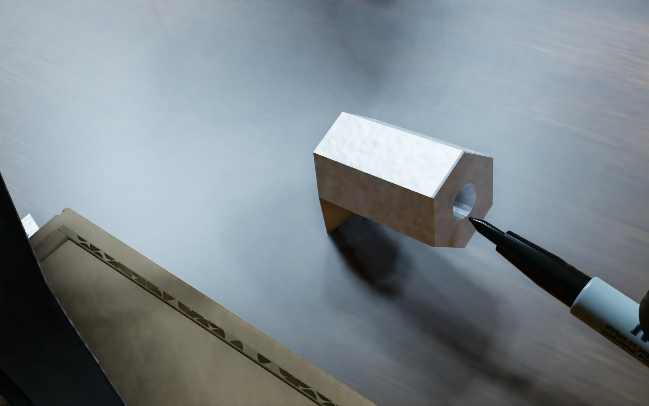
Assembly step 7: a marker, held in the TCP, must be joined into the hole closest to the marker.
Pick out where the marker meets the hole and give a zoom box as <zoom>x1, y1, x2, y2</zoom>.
<zoom>390, 130, 570, 310</zoom>
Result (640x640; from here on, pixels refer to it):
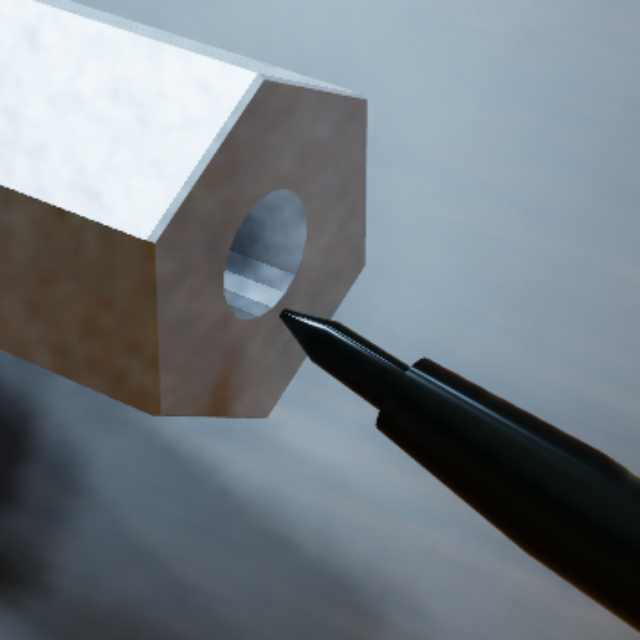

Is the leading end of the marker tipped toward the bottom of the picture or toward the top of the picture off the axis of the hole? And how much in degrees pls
12° up

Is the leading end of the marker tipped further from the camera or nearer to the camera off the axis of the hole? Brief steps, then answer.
If it were straight, the marker would be seen about 60° from end-on
It's seen about 73° from end-on
Its back end leans 73 - 60 = 13° further from the camera, so its leading end points nearer to the camera
Final answer: nearer

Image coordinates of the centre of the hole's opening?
(265, 254)

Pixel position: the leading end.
(282, 312)

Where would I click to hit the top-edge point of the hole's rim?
(291, 190)

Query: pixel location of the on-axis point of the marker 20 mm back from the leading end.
(504, 462)

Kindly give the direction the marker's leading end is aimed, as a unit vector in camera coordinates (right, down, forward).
[-0.72, -0.53, 0.45]

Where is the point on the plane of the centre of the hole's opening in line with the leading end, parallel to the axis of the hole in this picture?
(245, 298)
